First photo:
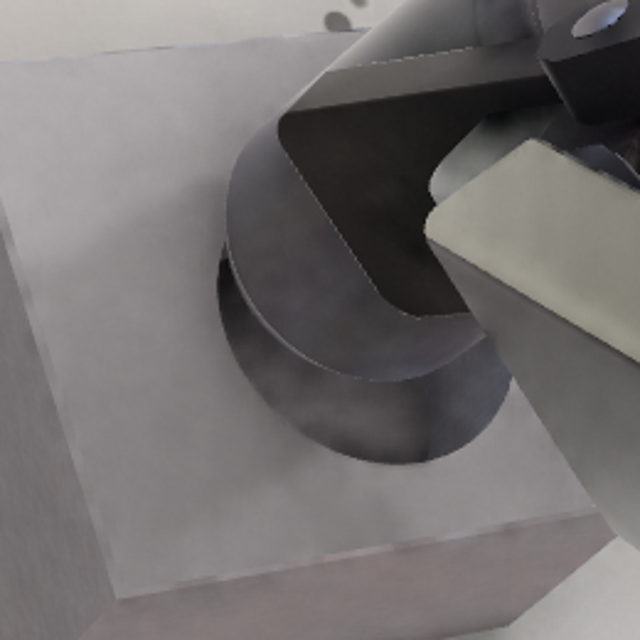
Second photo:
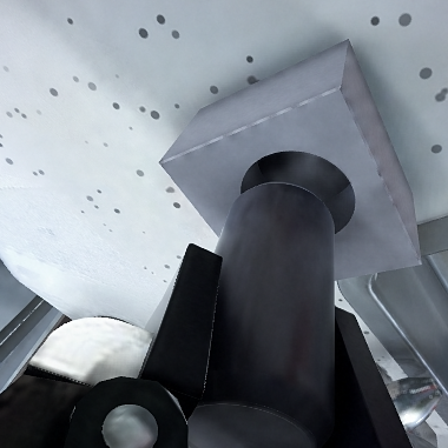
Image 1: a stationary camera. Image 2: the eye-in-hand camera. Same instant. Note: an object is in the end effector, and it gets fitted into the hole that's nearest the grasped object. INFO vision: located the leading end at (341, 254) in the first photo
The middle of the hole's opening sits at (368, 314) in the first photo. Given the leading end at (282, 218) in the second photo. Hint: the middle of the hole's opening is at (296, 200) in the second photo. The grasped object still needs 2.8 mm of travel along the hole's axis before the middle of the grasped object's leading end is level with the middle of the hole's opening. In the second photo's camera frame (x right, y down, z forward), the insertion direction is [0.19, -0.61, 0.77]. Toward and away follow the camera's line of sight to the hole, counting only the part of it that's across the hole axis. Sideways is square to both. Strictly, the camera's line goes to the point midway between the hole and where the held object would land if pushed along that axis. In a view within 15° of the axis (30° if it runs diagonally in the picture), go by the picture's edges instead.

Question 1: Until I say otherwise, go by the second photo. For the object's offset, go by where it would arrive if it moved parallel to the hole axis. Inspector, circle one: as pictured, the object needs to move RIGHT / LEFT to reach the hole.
Right
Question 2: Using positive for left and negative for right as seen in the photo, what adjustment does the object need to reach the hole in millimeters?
-2.6 mm
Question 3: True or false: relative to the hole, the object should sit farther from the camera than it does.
False
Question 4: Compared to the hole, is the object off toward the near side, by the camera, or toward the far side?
Toward the far side, 5.1 mm.
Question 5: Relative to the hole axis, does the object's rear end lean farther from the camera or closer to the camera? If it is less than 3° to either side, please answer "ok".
closer
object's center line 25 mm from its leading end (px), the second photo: (269, 290)
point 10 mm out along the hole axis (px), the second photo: (290, 225)
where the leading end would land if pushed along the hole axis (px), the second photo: (283, 211)
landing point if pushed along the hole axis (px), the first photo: (329, 267)
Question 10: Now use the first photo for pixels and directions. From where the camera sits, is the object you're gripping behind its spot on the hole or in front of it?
Behind
